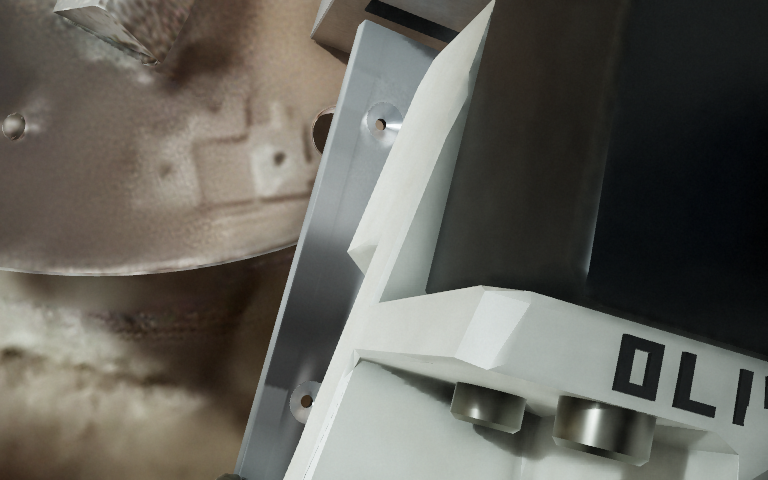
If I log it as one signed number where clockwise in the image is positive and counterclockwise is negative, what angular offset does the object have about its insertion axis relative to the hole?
7°
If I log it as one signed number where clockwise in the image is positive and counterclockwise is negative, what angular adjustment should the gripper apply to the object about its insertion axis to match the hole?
-7°
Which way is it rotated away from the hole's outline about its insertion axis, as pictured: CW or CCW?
CW
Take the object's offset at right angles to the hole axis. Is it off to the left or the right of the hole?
left
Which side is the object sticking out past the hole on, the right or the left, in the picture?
left
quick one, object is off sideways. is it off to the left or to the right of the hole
to the left
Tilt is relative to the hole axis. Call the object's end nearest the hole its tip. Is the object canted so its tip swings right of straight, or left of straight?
Left
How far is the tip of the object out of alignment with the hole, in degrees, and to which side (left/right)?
2 degrees, left
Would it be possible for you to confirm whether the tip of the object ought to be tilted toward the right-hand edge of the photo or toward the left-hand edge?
It ought to be tilted toward the right-hand edge.
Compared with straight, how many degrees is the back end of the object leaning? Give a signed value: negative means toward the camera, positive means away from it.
-7°
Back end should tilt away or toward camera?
away
